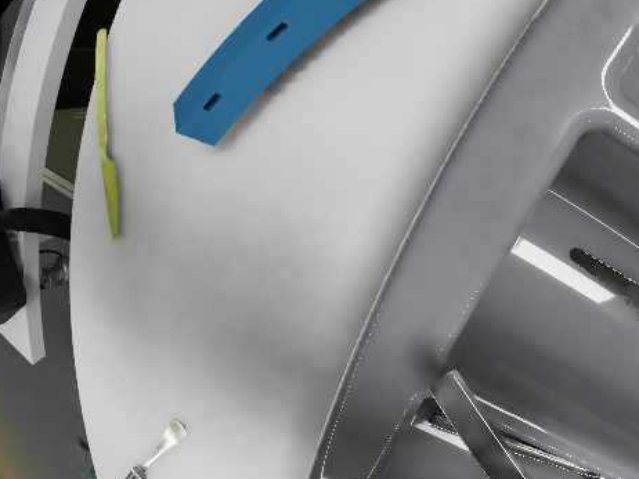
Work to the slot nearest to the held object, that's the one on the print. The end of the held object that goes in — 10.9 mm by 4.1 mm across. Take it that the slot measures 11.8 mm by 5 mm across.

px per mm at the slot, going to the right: 2.0
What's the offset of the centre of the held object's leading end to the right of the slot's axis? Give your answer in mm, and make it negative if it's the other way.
0.5
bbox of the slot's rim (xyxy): [265, 21, 288, 42]
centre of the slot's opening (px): (276, 32)
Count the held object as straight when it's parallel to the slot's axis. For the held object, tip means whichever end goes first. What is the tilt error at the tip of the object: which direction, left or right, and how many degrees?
Left, 7°
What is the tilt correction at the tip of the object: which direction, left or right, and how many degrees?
Right, 7°
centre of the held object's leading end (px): (440, 377)
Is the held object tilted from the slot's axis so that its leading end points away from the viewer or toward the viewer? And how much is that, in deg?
10° toward
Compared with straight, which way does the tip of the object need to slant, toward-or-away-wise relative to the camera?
Away from the camera
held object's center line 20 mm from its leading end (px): (478, 431)
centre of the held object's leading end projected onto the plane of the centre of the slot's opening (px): (277, 31)
